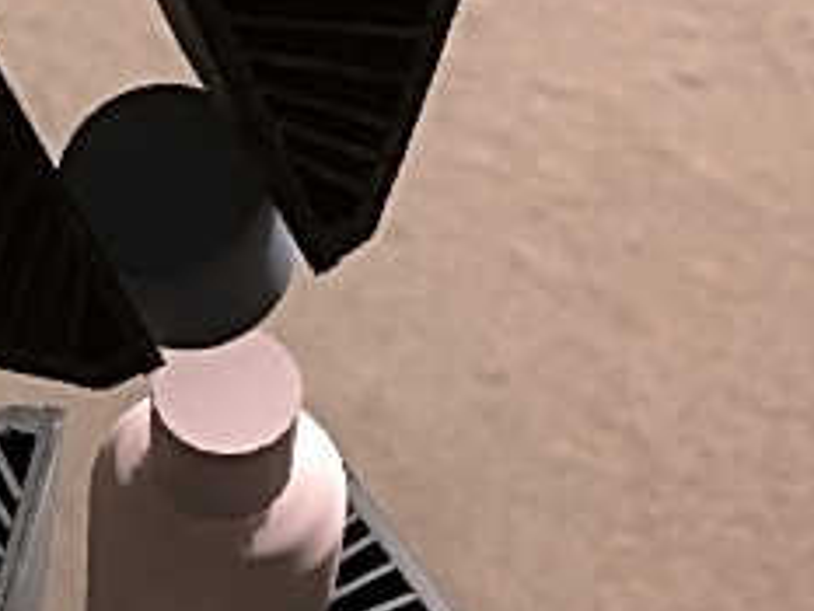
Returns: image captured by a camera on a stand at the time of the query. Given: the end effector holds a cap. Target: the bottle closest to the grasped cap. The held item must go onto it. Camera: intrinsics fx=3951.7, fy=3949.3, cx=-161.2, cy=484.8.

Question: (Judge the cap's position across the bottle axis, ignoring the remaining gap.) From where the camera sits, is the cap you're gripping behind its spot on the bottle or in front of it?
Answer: Behind
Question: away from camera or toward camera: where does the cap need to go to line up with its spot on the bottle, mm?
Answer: toward camera, 2 mm
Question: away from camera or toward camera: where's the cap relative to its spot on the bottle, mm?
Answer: away from camera, 2 mm
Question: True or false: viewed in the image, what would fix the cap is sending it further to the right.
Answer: True
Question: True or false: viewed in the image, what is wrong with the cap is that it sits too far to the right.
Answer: False
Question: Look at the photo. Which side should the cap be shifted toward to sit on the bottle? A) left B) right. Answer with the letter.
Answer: B
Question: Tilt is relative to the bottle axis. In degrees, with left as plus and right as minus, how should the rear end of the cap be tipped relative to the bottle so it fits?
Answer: -13°
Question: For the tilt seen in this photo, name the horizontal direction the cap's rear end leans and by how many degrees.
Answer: Left, 13°
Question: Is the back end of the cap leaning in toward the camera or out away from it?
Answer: toward
